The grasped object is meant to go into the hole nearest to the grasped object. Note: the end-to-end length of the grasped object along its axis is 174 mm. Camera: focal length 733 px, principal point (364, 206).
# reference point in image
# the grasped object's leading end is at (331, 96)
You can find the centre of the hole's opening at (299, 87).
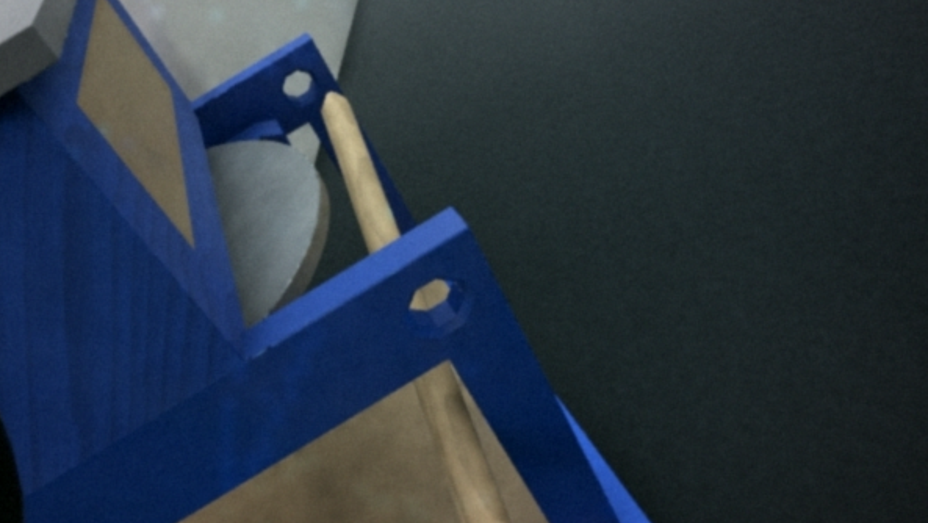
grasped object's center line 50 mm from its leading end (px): (375, 217)
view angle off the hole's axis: 22 degrees
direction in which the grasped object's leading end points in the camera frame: [-0.25, -0.69, 0.68]
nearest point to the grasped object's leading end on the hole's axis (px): (310, 105)
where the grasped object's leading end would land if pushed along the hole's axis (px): (319, 79)
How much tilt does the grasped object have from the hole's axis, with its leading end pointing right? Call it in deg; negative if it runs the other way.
1
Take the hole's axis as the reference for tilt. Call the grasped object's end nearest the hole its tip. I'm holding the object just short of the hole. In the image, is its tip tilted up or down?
Up
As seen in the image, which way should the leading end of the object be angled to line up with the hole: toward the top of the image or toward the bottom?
bottom
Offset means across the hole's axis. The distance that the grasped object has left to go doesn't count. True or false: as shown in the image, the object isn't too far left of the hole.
True
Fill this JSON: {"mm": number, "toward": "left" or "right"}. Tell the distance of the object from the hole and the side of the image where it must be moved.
{"mm": 6.2, "toward": "left"}
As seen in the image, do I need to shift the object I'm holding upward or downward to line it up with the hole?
downward
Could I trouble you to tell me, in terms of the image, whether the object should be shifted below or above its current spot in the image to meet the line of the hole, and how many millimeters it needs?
Below, 2.0 mm
